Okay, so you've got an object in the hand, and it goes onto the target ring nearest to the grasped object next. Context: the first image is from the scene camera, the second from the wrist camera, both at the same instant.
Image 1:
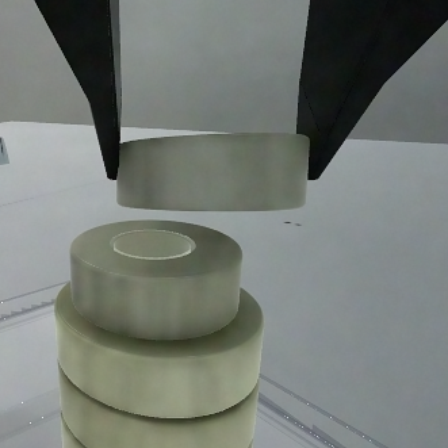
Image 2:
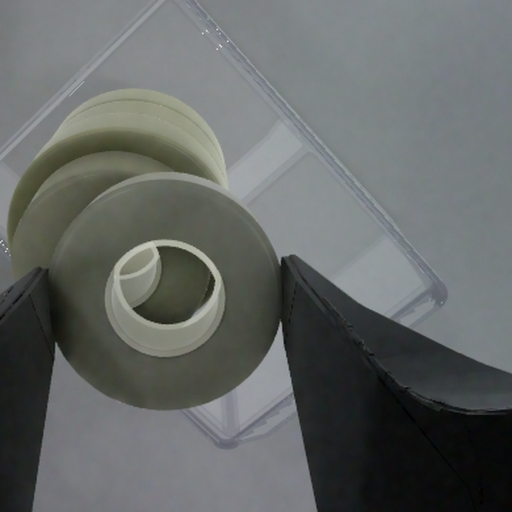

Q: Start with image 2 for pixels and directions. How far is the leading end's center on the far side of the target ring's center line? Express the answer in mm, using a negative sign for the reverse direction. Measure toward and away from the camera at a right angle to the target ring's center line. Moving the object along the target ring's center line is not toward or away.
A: -4.7
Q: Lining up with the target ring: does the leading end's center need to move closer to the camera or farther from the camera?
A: Farther
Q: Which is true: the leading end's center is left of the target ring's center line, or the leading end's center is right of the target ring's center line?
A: Right
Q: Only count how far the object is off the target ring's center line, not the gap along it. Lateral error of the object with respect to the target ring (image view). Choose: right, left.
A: Right
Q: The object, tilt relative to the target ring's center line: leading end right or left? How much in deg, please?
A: Right, 2 degrees
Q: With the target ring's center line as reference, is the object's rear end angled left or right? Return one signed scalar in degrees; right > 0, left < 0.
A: -2
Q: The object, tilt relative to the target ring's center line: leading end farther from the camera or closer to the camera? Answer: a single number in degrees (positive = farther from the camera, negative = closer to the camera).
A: 12
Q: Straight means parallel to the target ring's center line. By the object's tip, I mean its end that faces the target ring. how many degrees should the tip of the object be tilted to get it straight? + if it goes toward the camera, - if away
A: +12°
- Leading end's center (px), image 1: (203,206)
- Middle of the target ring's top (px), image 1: (151,243)
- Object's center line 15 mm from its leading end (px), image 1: (205,151)
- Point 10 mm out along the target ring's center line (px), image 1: (151,209)
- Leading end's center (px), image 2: (167,277)
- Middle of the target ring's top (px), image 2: (110,267)
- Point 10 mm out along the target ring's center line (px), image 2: (106,286)
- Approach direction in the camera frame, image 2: [-0.02, -0.34, 0.94]
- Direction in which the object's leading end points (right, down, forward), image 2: [-0.03, -0.13, 0.99]
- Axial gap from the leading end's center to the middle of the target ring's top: 10.5 mm
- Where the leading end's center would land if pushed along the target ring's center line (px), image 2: (169,257)
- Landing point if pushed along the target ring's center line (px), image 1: (201,241)
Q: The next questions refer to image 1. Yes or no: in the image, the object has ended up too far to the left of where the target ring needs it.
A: No
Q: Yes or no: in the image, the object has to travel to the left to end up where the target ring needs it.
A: Yes
